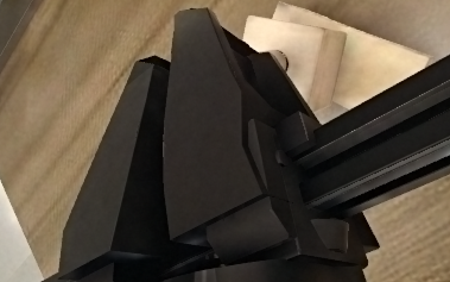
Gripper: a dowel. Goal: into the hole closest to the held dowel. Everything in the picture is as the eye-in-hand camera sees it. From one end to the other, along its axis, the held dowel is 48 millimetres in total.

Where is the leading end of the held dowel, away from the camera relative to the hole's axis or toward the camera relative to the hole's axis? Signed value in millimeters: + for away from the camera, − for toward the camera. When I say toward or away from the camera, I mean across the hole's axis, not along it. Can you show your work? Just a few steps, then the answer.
Leading end at (274, 63), hole at (275, 64)
Gap along the axis ≈ 1.6 mm
Pushed straight in, it lands at (276, 63)
Its miss has a component of 1.0 px toward the camera
Scale that way ≈ 2.65 px/mm
Offset = 1.0 / 2.65 = 0.4 mm
So: -0.4
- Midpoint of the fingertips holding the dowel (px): (197, 52)
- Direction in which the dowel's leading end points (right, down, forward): [0.45, -0.08, 0.89]
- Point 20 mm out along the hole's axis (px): (246, 65)
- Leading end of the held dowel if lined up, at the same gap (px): (273, 64)
